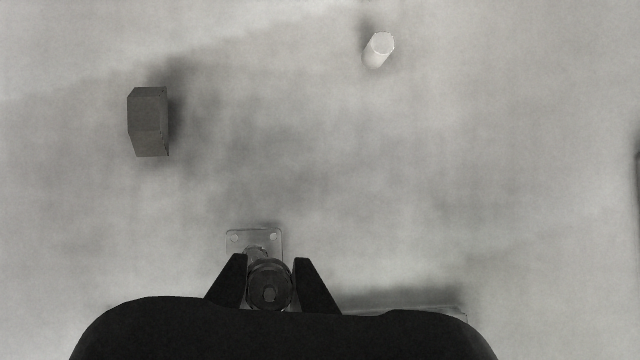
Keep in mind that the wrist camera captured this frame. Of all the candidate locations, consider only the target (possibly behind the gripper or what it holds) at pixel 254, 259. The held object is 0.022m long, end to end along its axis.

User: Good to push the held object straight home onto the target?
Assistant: Not yet. Swing the held object's tail end 4° up in the image, pivoting on its leading end. Move the held object 3.8 mm left and 6.2 mm up in the image. Then slide it straight on.
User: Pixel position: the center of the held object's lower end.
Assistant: [267, 282]
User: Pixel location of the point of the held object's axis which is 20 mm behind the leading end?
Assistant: [269, 293]
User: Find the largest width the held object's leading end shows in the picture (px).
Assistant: 51 px
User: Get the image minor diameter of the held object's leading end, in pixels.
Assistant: 50 px
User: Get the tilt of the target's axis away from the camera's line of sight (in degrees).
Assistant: 3°
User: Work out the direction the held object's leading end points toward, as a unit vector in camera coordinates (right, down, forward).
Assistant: [-0.10, 0.00, 0.99]
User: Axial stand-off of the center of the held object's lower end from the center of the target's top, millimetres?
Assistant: Unclear when looking along the axis: about 0 to 13 mm. A look from the side would help.
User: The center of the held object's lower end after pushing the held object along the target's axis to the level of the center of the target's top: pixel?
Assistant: [267, 280]
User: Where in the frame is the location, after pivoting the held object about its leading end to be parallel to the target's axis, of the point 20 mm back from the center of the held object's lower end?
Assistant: [268, 288]
